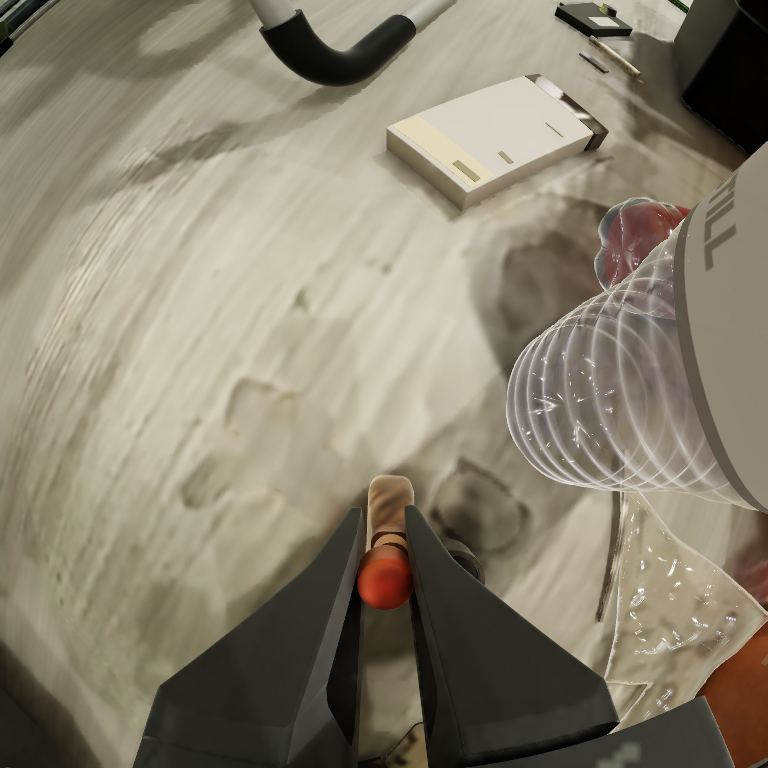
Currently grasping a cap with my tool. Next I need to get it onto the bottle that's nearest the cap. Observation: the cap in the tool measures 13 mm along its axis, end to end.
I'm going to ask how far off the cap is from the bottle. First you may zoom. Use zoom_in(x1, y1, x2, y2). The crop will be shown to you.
zoom_in(320, 520, 420, 620)
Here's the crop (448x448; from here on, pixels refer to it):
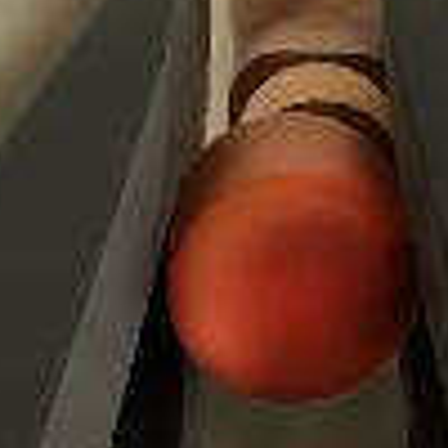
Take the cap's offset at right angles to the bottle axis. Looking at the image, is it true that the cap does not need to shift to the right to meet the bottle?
No
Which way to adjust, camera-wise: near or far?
Near.
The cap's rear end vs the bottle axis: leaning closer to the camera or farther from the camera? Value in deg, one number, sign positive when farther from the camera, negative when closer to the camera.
0
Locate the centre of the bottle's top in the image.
[319, 181]
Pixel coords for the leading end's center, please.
[291, 217]
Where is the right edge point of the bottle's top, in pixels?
[406, 179]
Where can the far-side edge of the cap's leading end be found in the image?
[292, 323]
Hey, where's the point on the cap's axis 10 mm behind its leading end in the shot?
[293, 277]
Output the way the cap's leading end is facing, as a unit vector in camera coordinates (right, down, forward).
[0.00, 0.16, 0.99]
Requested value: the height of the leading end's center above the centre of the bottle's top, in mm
0.4 mm
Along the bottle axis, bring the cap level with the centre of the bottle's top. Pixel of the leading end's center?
[291, 215]
